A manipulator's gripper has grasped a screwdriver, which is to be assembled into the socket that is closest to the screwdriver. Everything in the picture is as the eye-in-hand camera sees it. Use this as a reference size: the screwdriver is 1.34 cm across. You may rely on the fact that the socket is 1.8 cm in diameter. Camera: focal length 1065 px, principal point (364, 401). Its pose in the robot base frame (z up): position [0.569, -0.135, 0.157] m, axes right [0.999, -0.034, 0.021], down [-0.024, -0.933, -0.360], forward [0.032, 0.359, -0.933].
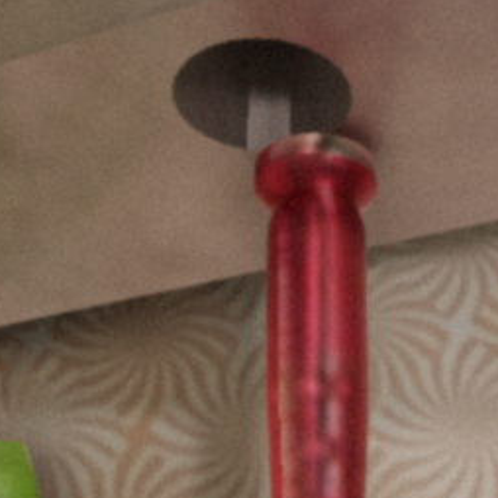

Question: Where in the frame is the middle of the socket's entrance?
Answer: (262, 98)
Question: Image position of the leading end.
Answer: (316, 163)
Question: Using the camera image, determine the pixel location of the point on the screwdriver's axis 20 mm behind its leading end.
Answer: (316, 325)
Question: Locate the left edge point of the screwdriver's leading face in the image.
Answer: (254, 161)
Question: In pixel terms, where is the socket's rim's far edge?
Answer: (264, 150)
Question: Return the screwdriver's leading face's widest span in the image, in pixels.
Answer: 123
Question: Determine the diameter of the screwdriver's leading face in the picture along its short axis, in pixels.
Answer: 73
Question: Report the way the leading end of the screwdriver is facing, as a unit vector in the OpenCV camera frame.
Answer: [-0.02, -0.92, 0.39]
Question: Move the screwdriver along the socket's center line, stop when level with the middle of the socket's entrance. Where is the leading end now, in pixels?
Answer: (316, 156)
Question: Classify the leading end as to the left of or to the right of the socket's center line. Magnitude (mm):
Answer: 5.6 mm right
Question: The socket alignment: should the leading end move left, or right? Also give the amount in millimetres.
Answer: 5.6 mm left
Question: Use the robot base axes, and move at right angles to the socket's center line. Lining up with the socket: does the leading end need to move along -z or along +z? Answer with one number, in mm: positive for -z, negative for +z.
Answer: -10.2
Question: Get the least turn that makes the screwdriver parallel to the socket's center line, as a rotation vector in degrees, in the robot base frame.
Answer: [2, 0, 0]
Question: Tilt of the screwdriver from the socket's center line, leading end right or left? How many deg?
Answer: 0°
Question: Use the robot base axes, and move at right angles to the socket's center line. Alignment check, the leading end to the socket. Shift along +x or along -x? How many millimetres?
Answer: 5.2 mm -x
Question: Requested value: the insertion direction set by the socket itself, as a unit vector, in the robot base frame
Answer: [0.01, 1.00, 0.00]
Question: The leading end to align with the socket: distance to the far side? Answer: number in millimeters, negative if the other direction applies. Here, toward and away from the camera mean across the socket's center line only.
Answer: -9.9
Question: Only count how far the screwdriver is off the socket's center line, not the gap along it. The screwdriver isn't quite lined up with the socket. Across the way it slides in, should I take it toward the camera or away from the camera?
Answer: toward
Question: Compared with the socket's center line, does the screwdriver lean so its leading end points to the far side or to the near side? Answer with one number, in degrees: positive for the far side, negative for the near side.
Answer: 2
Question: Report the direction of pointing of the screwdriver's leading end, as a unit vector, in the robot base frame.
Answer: [0.01, 1.00, -0.03]
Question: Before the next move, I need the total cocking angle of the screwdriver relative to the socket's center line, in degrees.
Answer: 2
